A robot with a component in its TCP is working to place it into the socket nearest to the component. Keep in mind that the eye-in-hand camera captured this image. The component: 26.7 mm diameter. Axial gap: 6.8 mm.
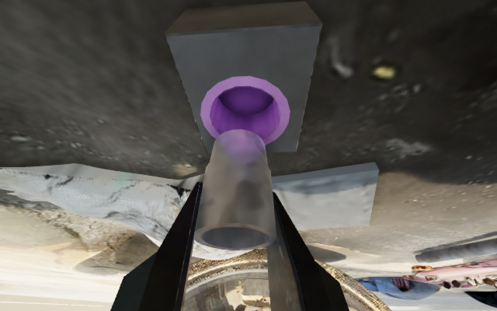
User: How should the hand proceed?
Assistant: Move the component 2 mm right and 12 mm toward the camera. Then slide it straight in.
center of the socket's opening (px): [245, 118]
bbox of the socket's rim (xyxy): [209, 85, 280, 143]
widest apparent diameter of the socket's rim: 71 px
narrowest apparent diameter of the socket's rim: 57 px
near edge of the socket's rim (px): [247, 85]
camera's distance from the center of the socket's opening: 8.3 cm
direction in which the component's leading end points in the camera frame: [0.01, -0.75, 0.66]
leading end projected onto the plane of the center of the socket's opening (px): [240, 138]
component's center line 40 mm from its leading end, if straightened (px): [233, 239]
